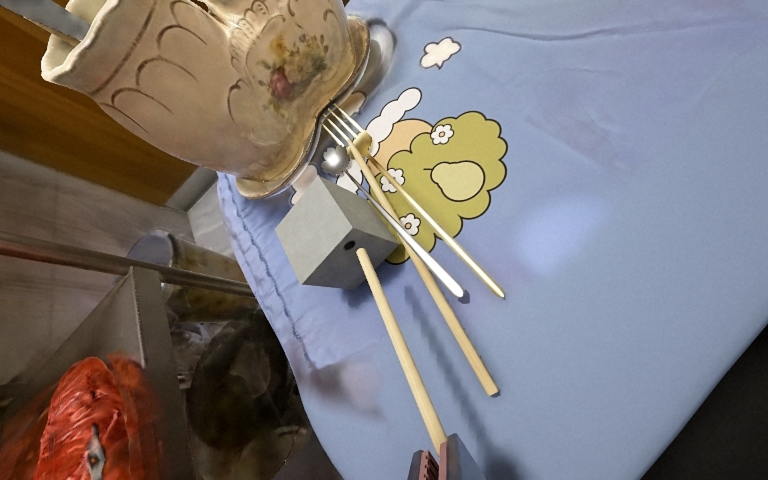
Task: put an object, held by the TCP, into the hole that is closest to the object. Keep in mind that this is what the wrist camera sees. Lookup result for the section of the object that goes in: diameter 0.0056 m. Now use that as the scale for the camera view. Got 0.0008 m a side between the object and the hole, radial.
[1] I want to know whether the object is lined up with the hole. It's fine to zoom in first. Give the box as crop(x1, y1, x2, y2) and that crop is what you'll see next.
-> crop(320, 190, 420, 290)
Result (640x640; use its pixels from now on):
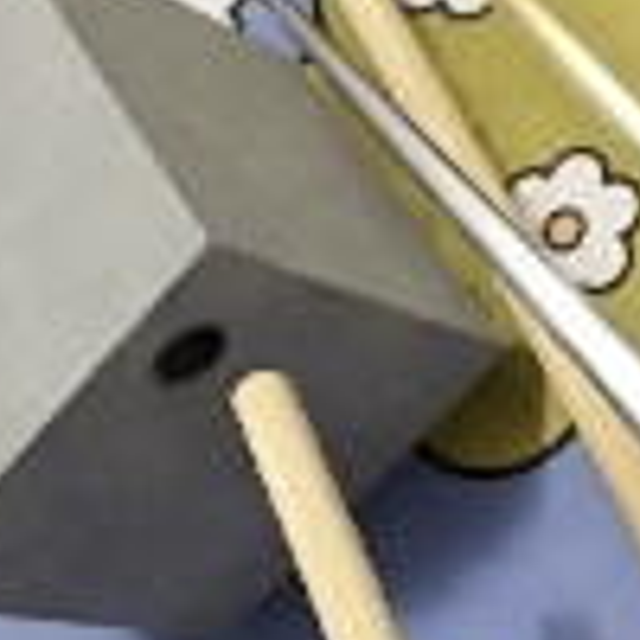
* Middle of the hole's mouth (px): x=189, y=355
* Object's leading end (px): x=258, y=384
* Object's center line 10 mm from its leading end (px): x=296, y=475
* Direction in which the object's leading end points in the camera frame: [-0.37, -0.76, 0.53]
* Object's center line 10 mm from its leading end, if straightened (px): x=312, y=467
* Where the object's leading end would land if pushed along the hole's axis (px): x=209, y=309

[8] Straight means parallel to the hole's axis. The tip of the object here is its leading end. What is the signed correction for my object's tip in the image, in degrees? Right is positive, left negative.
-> -9°

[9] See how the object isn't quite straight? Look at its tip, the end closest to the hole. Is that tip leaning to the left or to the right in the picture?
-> Right

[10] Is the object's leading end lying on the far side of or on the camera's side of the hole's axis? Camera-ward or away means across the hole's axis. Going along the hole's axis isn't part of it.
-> Camera's side

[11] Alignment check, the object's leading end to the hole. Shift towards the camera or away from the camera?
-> Away
